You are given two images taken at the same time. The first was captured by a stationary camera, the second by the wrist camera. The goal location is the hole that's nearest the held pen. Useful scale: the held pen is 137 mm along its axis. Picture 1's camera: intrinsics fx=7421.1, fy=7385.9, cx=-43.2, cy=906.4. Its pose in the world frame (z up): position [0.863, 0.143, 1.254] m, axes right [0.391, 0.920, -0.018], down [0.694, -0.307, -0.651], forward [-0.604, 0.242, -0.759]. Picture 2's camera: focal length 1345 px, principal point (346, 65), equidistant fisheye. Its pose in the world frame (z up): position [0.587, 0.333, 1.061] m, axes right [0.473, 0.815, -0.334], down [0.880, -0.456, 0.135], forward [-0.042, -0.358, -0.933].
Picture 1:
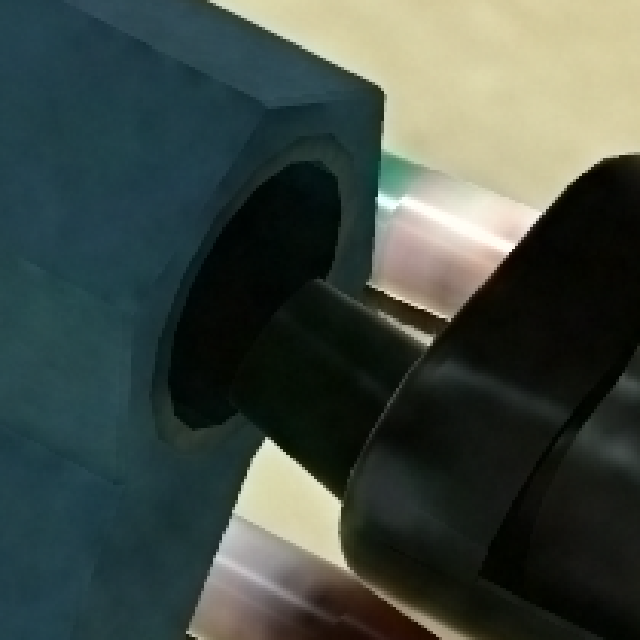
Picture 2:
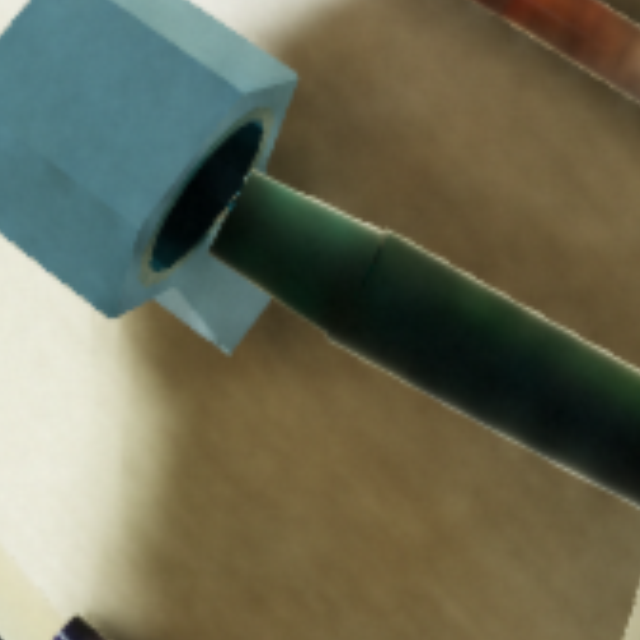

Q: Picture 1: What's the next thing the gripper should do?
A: Tilt the held pen's rear end 9° toward the top of the picture and 11° to the near side, pivoting on its leading end. Move the held pen 2 mm toward the top of the picture. Then slide it straight in.
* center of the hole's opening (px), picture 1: (255, 295)
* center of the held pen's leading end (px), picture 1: (272, 339)
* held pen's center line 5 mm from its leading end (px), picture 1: (339, 390)
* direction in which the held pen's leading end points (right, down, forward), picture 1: [-0.77, -0.60, 0.22]
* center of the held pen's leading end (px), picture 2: (228, 210)
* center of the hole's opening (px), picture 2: (207, 197)
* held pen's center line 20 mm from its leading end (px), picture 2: (413, 316)
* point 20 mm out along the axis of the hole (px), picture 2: (385, 323)
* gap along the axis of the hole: 2 mm
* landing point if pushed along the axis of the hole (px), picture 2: (212, 199)
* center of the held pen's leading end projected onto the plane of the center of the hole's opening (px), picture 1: (246, 326)
